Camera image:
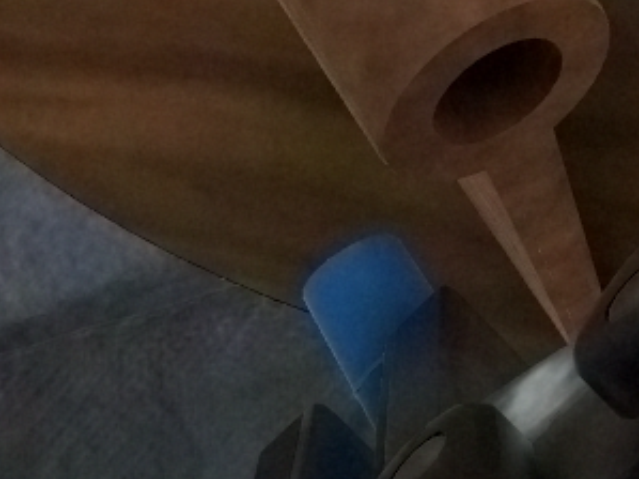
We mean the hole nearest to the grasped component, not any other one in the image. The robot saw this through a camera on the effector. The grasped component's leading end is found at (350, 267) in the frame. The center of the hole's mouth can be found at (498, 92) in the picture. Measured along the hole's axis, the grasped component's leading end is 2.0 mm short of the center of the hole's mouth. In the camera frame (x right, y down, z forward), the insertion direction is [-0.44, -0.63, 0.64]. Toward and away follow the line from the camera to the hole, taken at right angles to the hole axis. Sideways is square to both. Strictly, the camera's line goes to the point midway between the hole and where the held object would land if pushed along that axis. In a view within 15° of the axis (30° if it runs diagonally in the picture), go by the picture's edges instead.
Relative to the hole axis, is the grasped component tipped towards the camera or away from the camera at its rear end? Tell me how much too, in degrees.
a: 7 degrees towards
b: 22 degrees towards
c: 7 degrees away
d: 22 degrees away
c

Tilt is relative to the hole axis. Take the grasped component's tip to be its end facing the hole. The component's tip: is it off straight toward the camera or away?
Toward, by 7°.

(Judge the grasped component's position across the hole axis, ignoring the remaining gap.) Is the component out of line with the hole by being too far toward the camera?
No

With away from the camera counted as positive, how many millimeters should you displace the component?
-8.1 mm

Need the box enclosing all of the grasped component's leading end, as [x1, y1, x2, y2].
[301, 232, 399, 301]

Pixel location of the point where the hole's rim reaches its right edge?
(560, 50)

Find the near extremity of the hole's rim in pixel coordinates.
(479, 58)

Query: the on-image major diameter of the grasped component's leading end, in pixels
114 px

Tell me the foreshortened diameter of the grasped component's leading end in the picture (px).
40 px

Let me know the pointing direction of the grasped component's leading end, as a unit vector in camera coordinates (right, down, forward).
[-0.47, -0.69, 0.55]

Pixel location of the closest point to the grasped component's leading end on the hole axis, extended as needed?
(509, 108)

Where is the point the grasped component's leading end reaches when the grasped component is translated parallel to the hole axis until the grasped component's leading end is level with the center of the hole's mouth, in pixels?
(340, 250)
